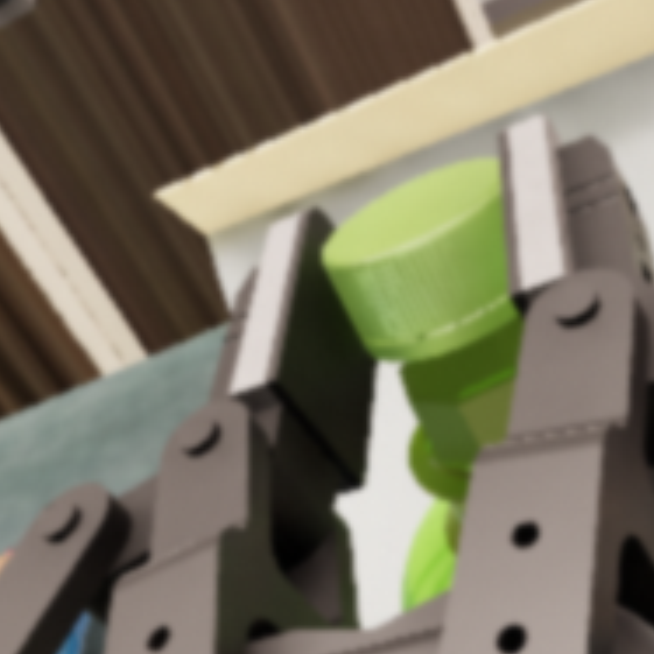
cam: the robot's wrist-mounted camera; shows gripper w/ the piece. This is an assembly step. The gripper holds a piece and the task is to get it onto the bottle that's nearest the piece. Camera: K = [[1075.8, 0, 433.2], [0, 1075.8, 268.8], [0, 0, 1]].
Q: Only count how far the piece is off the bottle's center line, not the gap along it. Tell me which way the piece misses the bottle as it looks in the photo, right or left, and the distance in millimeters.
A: Right, 1.8 millimeters

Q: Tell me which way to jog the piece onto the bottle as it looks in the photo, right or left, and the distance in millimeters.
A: Left, 1.8 millimeters

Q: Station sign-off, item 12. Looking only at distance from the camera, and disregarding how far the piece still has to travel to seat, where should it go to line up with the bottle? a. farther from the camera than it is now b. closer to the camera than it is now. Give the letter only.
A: a

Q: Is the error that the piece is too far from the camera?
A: No

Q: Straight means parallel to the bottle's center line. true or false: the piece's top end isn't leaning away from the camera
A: false

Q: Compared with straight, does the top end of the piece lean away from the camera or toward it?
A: away
